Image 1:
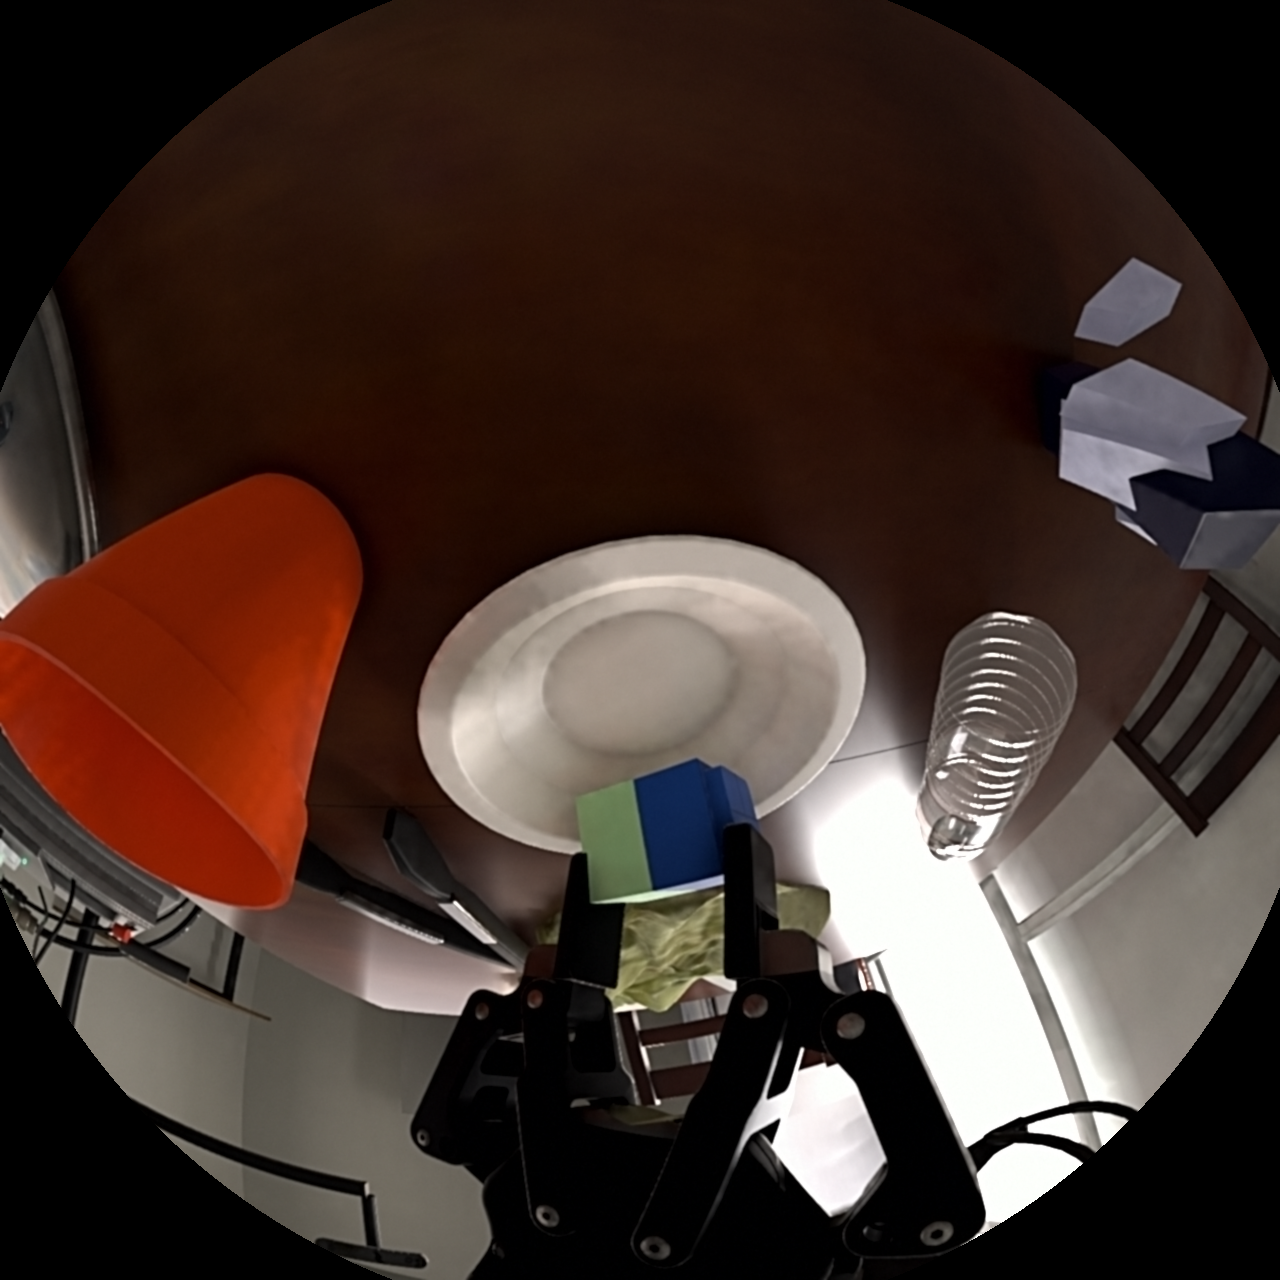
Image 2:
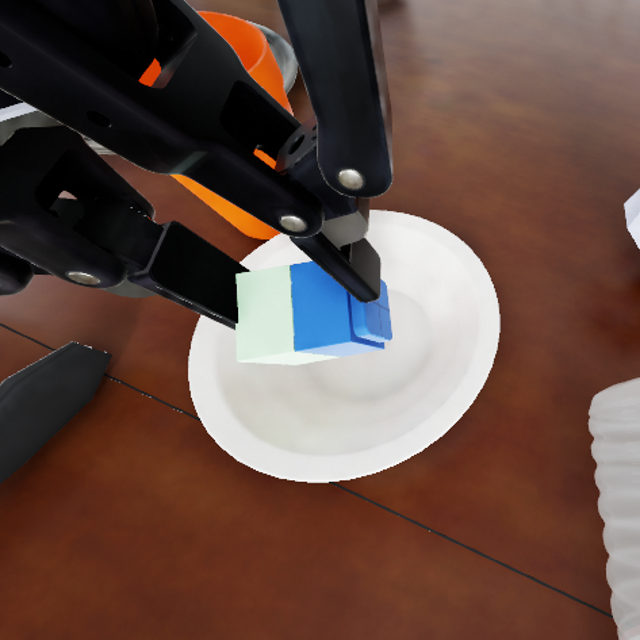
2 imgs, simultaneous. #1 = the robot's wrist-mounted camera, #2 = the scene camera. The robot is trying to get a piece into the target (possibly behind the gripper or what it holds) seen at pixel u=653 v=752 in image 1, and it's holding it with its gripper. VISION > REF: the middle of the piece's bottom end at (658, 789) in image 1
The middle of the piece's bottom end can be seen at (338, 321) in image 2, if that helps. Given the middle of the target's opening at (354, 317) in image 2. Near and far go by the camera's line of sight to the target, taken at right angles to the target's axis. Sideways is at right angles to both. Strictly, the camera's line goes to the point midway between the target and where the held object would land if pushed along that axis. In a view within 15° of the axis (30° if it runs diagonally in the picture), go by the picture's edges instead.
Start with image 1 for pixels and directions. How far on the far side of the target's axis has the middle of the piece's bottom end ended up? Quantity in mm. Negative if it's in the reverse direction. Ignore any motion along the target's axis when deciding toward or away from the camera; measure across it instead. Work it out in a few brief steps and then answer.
Image 1: leading end at (658, 789), target at (653, 752)
Image 2: leading end at (338, 321), target at (354, 317)
Let g be the gap along the axis, d the offset away from image 1's camera, and s the offset to the right in image 1
s ≈ -1.0 mm
In image 1 it looks 11.3 mm out along the axis: 0.79 g + 0.61 d = 11.3
In image 2 it looks 2.2 mm out along the axis: 0.54 g - 0.49 d - 0.68 s = 2.2
Solving: g = 9.0 mm, d = 6.8 mm
=> 6.8
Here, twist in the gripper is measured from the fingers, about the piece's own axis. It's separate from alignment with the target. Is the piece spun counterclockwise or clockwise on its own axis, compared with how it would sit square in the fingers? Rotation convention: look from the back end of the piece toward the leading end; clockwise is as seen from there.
clockwise
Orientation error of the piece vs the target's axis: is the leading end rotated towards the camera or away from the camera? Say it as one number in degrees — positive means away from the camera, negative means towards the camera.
-17
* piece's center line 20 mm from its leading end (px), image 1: (670, 853)
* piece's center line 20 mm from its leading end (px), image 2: (311, 313)
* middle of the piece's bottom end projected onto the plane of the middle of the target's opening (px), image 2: (345, 330)
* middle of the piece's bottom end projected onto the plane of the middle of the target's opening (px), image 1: (653, 766)
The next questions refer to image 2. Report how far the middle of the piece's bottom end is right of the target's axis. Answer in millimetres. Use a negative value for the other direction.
-6.4
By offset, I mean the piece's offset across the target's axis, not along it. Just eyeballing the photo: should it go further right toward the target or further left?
It should go further right.
